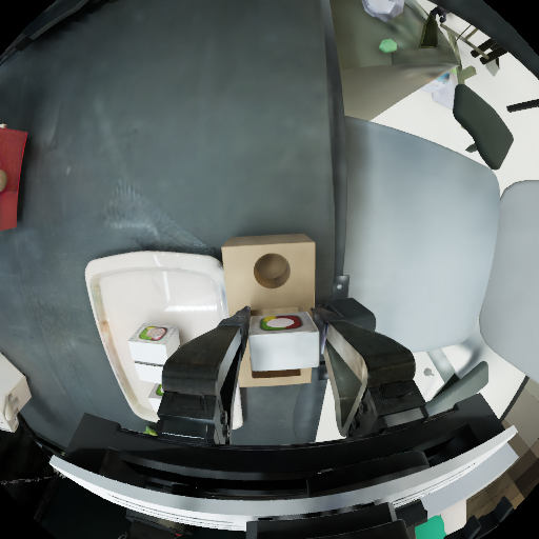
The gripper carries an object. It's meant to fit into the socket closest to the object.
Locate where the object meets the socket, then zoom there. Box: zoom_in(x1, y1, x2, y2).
zoom_in(220, 270, 330, 380)
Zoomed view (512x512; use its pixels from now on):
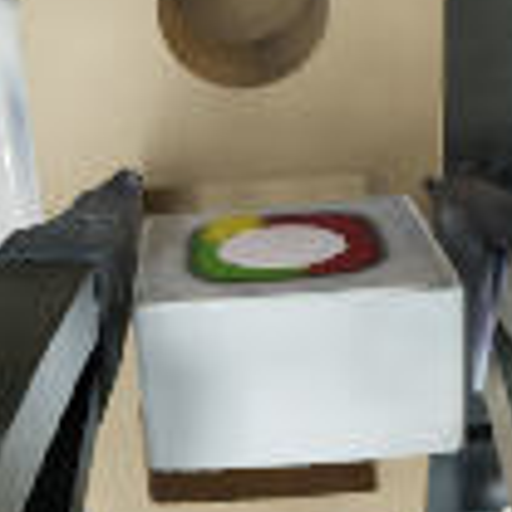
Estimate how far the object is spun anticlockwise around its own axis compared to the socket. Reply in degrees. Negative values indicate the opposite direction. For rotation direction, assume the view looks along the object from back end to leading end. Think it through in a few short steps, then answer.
Across its leading end, its midline runs from [149, 281] to [411, 261]
Matched to the socket, that would run from [149, 279] to [411, 263]
So it's rolled about 1° anticlockwise
So: 1
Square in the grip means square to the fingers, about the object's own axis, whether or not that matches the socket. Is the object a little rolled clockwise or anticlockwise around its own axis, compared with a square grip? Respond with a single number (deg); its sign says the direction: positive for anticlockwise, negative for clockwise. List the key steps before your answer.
Across its leading end, its midline runs from [149, 281] to [411, 261]
Square in the fingers, that would run from [148, 273] to [411, 269]
So it's rolled about 4° anticlockwise
So: 4
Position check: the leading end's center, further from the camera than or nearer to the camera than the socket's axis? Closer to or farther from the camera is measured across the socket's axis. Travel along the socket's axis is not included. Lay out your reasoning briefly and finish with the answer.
Leading end at [281, 272], socket at [254, 252]
Gap along the axis ≈ 11.4 mm
Pushed straight in, it lands at [275, 235]
Its miss has a component of 14.3 px nearer to the camera
Scale that way ≈ 5.68 px/mm
Offset = 14.3 / 5.68 = 2.5 mm
So: nearer
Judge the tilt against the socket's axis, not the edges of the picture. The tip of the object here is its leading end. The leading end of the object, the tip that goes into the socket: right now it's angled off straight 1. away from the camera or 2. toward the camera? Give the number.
1
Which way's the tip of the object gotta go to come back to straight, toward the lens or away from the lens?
Toward
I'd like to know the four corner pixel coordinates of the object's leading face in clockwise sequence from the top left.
[142, 212], [409, 192], [413, 327], [156, 347]
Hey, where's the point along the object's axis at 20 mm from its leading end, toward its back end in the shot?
[290, 328]
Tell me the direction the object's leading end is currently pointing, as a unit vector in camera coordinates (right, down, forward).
[-0.02, -0.12, 0.99]
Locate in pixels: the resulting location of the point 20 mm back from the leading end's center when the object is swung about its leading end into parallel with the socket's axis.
[292, 350]
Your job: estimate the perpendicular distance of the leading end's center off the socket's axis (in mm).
4.3
